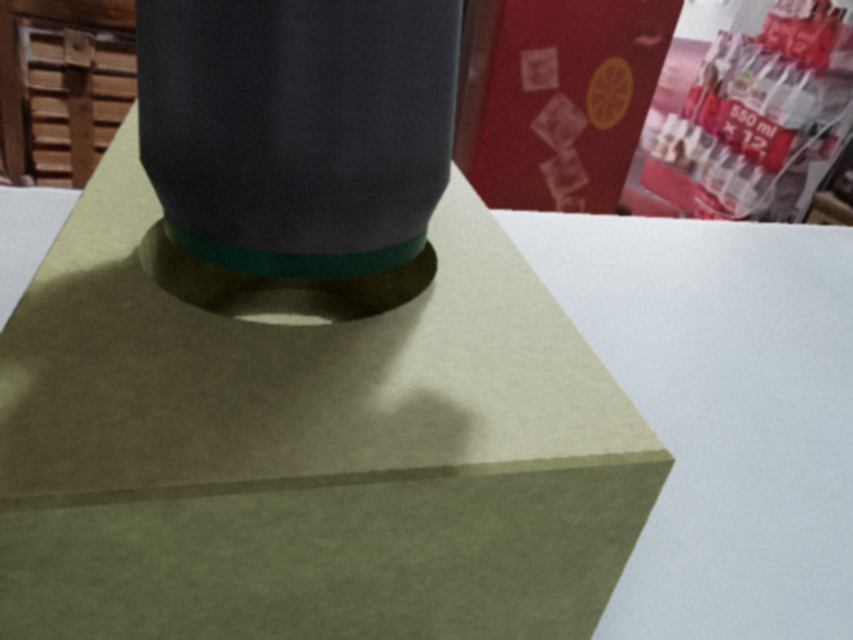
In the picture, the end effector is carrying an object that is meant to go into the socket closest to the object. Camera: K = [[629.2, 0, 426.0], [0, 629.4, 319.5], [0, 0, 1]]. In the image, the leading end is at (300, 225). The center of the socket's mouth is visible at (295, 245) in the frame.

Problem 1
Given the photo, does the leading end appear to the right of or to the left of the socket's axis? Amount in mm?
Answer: Right, 0.6 mm

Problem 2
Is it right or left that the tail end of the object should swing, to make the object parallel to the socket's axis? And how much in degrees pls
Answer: 0°

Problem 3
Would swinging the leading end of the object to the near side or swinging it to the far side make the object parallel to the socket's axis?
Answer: Far side

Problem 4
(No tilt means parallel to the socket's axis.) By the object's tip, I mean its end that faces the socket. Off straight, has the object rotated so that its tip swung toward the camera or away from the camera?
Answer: Toward the camera

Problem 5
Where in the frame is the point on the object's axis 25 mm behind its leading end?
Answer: (305, 25)

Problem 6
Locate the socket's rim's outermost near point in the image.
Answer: (293, 324)

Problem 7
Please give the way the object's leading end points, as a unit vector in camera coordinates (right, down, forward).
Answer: [-0.12, 0.88, 0.46]

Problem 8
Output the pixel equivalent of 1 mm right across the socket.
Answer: 7.4

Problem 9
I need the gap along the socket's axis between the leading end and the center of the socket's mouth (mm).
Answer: 2.9 mm

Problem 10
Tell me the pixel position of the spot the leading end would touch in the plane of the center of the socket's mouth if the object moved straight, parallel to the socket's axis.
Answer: (300, 244)

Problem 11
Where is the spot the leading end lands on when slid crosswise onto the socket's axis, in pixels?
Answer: (296, 226)
